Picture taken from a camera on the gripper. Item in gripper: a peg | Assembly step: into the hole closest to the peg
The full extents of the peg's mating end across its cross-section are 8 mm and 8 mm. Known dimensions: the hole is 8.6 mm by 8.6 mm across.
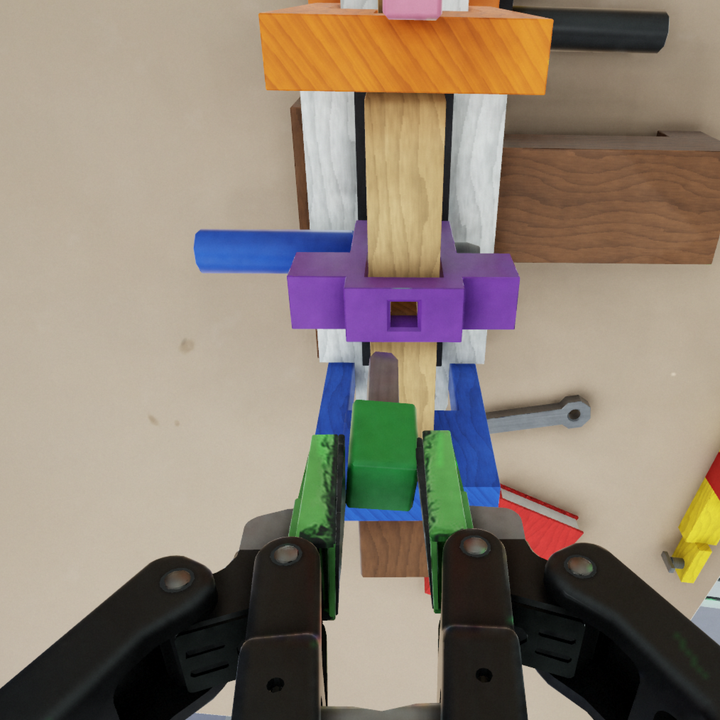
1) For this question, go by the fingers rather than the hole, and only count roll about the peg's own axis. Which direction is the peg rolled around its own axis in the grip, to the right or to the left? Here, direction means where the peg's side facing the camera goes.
right
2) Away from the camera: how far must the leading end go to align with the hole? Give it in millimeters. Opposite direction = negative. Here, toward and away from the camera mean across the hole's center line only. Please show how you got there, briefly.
Leading end at (382, 358), hole at (404, 315)
Gap along the axis ≈ 14.3 mm
Pushed straight in, it lands at (383, 336)
Its miss has a component of 21.1 px further from the camera
Scale that way ≈ 2.96 px/mm
Offset = 21.1 / 2.96 = 7.1 mm
So: -7.1
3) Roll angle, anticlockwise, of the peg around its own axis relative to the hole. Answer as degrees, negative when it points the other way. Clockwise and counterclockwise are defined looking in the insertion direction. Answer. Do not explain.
-7
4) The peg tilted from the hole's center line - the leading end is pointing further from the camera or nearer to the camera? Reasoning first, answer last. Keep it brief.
If it were straight, the peg would be seen about 29° from end-on
It's seen about 35° from end-on
Its rear end leans 35 - 29 = 6° further from the camera, so its leading end points nearer to the camera
So: nearer
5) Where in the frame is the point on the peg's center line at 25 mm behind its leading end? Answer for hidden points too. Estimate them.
(382, 414)
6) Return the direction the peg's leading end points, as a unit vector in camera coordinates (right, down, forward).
[-0.04, -0.64, 0.77]
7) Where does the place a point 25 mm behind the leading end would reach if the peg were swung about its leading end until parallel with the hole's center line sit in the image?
(380, 405)
